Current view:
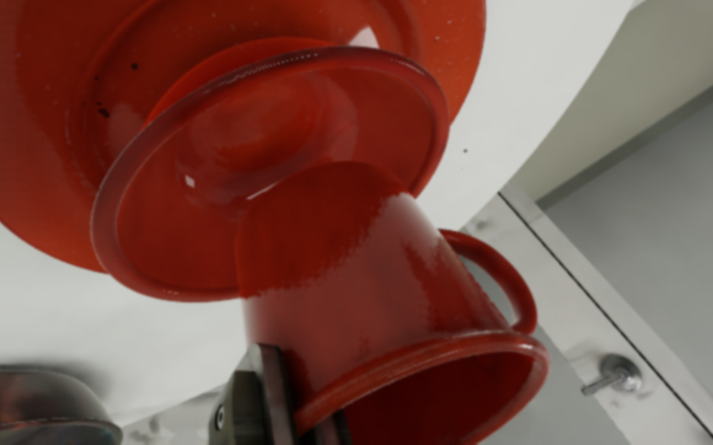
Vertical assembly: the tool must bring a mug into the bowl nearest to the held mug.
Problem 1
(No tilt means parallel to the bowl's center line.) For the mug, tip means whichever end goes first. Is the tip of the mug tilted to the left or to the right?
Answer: The tip is tilted to the right.

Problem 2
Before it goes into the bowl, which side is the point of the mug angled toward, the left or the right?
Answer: It's angled toward the right.

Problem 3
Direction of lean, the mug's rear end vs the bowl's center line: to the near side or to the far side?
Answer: Near side
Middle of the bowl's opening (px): (296, 205)
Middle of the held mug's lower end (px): (324, 230)
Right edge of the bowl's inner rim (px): (439, 135)
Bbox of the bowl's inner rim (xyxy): [116, 68, 438, 294]
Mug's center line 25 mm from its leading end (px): (343, 276)
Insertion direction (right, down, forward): [-0.39, -0.69, 0.60]
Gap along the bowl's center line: 17.2 mm
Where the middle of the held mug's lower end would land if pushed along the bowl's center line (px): (309, 200)
